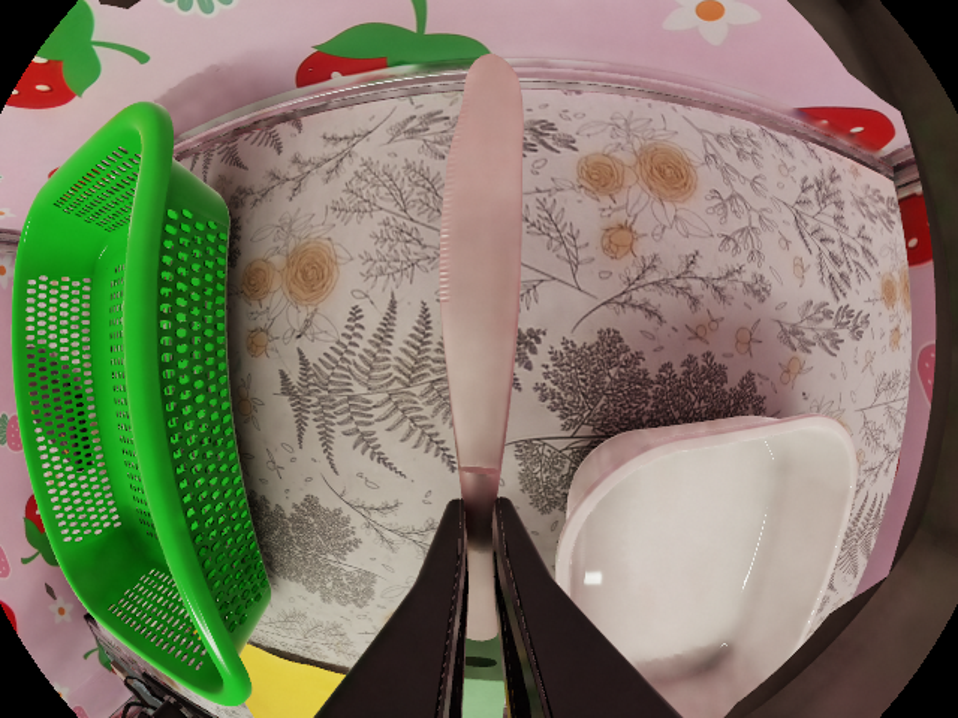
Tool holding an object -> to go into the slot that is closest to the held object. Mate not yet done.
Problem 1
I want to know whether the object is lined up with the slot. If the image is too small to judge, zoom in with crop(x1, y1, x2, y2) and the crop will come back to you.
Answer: crop(380, 470, 620, 710)
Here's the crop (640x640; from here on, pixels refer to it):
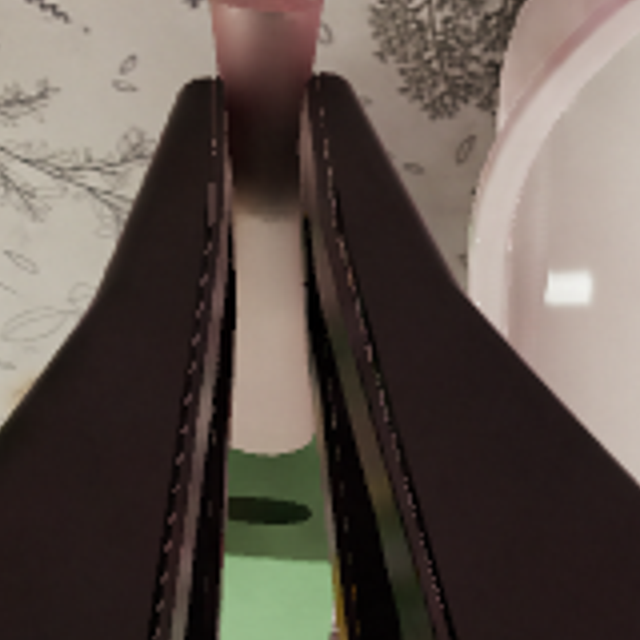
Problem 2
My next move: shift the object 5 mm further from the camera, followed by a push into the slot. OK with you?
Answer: Not yet. Swing the object's tail end 17° further from the camera, pivoting on its leading end. Then make that move, and slide it straight in.
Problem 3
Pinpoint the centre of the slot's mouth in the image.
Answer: (259, 510)
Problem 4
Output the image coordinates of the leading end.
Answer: (261, 450)
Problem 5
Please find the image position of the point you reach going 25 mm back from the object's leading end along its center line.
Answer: (262, 379)
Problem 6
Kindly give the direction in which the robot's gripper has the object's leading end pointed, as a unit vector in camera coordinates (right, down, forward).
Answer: [-0.01, 0.93, 0.36]
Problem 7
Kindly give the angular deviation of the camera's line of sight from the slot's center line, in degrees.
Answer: 40
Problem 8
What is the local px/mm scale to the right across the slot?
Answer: 5.8
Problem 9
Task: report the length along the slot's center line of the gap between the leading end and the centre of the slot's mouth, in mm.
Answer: 22
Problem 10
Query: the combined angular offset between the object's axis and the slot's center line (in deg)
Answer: 17
